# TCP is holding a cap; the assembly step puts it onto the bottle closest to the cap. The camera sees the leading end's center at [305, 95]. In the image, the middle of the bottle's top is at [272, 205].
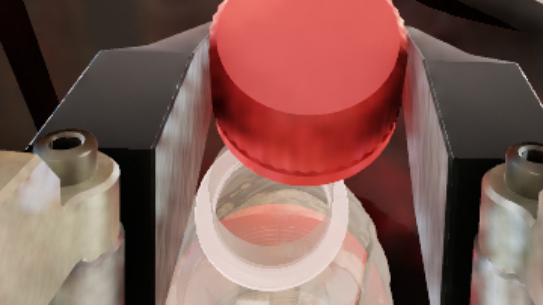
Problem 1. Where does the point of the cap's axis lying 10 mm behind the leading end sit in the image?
[307, 61]

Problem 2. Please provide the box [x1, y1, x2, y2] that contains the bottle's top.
[194, 134, 348, 287]

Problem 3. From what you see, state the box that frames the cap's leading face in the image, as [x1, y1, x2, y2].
[212, 20, 398, 186]

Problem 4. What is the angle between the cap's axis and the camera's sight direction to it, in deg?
31°

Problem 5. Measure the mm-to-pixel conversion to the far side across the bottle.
4.7

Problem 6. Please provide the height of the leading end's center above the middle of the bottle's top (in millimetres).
49.2 mm

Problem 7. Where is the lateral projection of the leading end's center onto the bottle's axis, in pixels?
[268, 73]

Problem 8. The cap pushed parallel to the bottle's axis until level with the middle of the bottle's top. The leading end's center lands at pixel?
[301, 225]

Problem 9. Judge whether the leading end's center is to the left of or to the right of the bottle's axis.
right

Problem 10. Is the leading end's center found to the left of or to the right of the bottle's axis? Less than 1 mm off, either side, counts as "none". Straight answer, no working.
right

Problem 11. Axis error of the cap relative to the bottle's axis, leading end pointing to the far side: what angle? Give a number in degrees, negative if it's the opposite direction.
0

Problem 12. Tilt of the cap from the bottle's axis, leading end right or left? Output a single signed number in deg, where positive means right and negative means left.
0

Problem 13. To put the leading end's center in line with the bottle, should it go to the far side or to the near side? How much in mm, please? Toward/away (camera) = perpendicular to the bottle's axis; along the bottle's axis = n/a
far side, 4.3 mm
